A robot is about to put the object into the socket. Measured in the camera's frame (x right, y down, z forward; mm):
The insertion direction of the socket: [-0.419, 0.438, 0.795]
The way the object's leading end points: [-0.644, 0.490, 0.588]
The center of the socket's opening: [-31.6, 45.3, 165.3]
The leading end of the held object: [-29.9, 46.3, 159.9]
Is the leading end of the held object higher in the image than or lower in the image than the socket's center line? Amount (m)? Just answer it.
Lower, 0.0035 m
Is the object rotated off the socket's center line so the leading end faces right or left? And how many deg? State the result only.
Left, 16 degrees
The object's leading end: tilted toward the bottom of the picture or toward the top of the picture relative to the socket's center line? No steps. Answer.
Down
